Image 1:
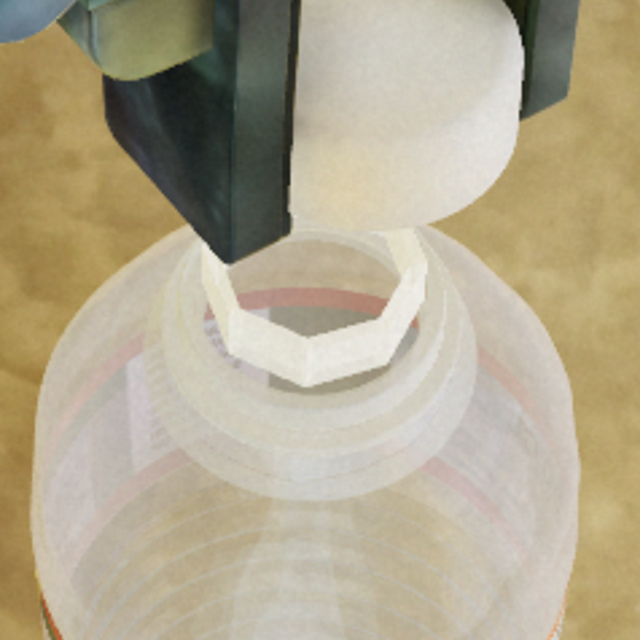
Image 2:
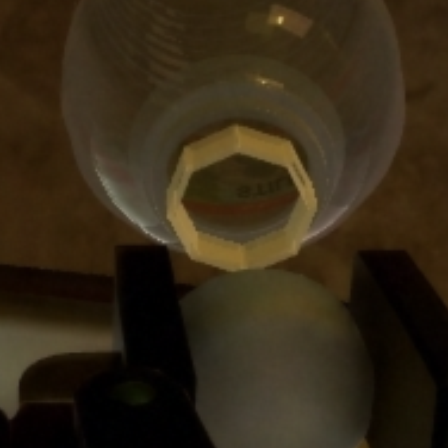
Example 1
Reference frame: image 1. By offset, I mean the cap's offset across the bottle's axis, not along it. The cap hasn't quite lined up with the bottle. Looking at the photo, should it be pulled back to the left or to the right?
It should be pulled back to the left.
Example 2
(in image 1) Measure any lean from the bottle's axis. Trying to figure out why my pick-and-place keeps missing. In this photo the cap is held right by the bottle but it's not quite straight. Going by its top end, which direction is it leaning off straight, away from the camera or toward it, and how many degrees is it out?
Away from the camera, 7°
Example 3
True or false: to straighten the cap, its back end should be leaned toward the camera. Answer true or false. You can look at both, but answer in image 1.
true
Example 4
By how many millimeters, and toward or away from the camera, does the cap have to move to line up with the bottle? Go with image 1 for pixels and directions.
4 mm away from the camera.
